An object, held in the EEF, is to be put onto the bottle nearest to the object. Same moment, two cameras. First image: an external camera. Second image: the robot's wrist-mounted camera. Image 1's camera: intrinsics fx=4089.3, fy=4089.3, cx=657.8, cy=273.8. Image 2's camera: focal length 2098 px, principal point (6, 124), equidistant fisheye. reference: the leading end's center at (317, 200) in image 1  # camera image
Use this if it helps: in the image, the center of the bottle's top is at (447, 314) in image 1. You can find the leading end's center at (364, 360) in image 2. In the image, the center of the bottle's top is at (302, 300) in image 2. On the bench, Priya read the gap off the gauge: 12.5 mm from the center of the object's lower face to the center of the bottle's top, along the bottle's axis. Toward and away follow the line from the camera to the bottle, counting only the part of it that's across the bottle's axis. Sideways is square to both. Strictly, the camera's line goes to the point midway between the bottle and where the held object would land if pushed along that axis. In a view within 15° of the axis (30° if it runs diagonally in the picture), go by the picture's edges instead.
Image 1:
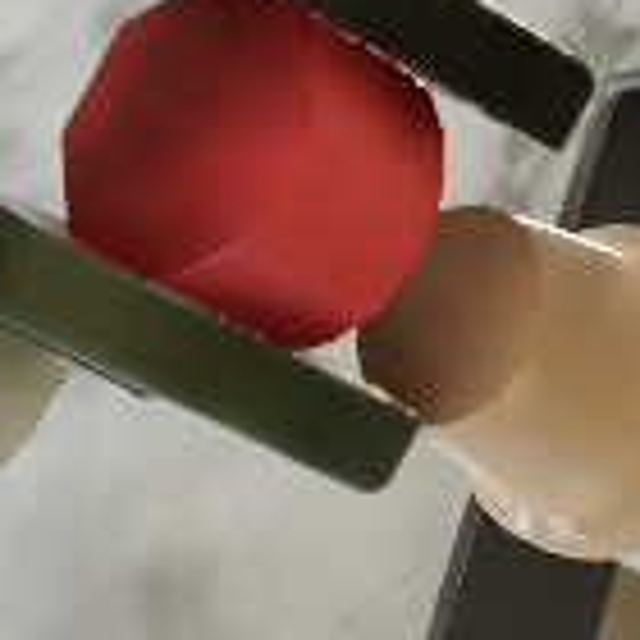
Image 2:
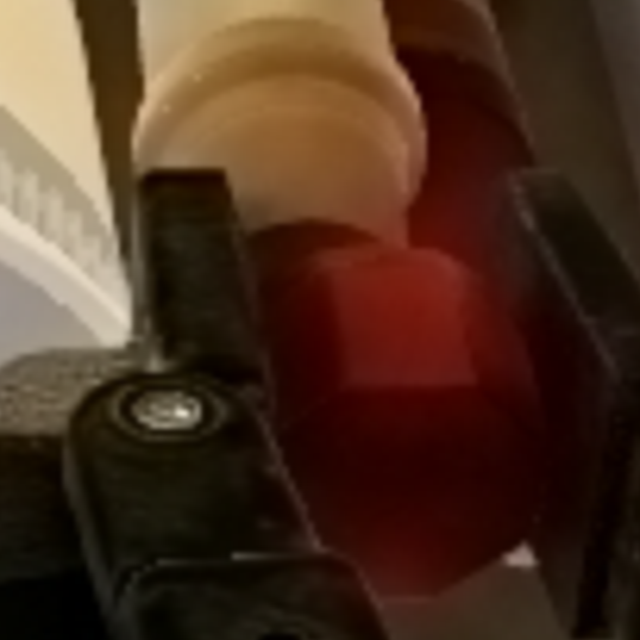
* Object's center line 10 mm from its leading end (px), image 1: (227, 153)
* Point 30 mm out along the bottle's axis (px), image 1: (183, 184)
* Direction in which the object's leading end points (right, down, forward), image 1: [0.58, 0.32, 0.75]
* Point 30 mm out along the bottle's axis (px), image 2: (341, 577)
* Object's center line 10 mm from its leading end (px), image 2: (381, 452)
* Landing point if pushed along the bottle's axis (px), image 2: (345, 254)
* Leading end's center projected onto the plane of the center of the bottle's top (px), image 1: (422, 254)
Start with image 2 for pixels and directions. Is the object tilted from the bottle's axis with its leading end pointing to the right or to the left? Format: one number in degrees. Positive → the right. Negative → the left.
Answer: -1
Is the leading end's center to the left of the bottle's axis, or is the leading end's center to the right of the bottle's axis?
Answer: Right
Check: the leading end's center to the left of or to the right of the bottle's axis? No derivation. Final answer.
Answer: Right
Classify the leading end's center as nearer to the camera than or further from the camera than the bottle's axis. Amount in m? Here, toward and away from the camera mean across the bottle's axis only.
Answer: 0.0044 m nearer
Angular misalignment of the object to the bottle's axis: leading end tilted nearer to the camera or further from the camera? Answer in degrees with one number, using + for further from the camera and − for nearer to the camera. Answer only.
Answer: 1
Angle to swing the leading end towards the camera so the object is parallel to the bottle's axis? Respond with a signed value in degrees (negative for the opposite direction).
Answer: 1
